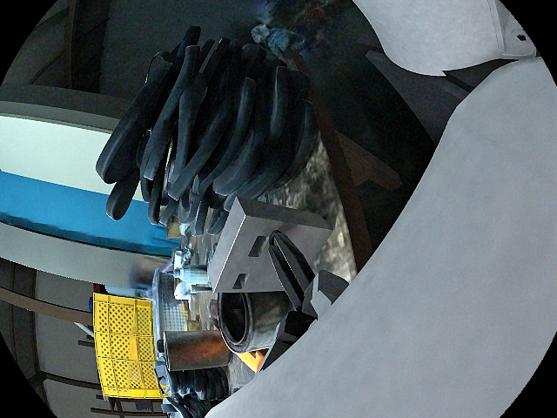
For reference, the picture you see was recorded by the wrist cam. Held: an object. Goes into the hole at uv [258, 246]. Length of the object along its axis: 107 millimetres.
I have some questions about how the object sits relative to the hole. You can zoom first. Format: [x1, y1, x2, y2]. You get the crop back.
[200, 170, 350, 320]
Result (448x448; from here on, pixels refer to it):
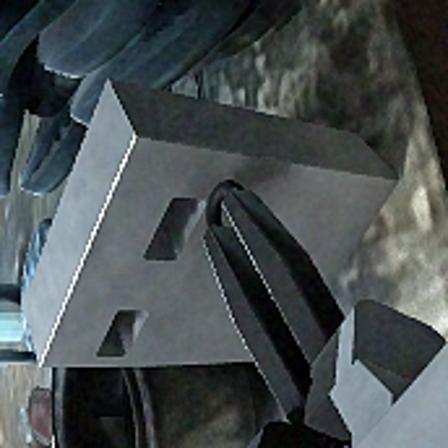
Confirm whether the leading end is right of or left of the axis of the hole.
Right
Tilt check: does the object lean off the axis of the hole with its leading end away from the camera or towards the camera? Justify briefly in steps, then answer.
If it were straight, the object would be seen about 46° from end-on
It's seen about 43° from end-on
Its back end leans 46 - 43 = 3° towards the camera, so its leading end points away from the camera
=> Away
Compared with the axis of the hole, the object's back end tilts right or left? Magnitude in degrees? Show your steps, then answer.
Leading end at [214, 191]
50 mm back along its center line: [302, 345]
If it were straight, that would be at [311, 347]
The difference has a component of 7.7 px left
At about 5.17 px/mm, that's 7.7 / 5.17 = 1.5 mm
Its back end leans asin(1.5 / 50) = 2° that way, so its leading end points right
=> Left, 2°
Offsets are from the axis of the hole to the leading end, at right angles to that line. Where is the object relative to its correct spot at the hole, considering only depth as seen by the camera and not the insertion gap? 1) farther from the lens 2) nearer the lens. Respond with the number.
2
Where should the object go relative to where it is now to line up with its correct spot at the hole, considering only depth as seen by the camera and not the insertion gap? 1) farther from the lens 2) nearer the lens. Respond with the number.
1
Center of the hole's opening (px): [174, 230]
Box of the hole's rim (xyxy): [142, 196, 208, 261]
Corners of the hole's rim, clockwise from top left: [172, 196], [208, 200], [176, 261], [142, 259]
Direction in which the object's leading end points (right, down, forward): [-0.36, -0.51, 0.78]
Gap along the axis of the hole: 1.5 mm
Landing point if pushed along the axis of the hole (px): [212, 187]
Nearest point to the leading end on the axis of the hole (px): [176, 234]
